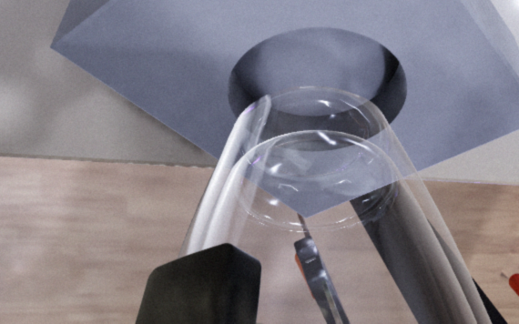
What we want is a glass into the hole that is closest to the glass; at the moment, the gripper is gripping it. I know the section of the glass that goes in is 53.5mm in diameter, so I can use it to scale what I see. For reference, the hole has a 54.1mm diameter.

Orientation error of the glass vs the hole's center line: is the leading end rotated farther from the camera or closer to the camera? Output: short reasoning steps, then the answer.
If it were straight, the glass would be seen about 51° from end-on
It's seen about 48° from end-on
Its rear end leans 51 - 48 = 3° closer to the camera, so its leading end points farther from the camera
Answer: farther

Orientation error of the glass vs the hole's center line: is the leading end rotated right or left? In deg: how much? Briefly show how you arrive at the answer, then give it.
Leading end at (308,139)
50 mm back along its center line: (320,301)
If it were straight, that would be at (312,306)
The difference has a component of 7.9 px right
At about 4.32 px/mm, that's 7.9 / 4.32 = 1.8 mm
Its rear end leans asin(1.8 / 50) = 2° that way, so its leading end points left
Answer: left, 2°

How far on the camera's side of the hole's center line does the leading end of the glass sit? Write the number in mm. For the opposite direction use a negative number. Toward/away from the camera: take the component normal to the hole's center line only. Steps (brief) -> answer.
Leading end at (308,139), hole at (317,96)
Gap along the axis ≈ 12.9 mm
Pushed straight in, it lands at (307,106)
Its miss has a component of 10.0 px farther from the camera
Scale that way ≈ 2.22 px/mm
Offset = 10.0 / 2.22 = 4.5 mm
Answer: -4.5
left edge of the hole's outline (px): (227,99)
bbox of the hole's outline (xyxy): [227, 27, 407, 151]
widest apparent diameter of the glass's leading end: 154 px
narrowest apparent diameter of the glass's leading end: 104 px
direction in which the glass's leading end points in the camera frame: [-0.05, -0.70, 0.71]
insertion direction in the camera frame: [-0.02, -0.74, 0.67]
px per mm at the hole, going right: 3.3
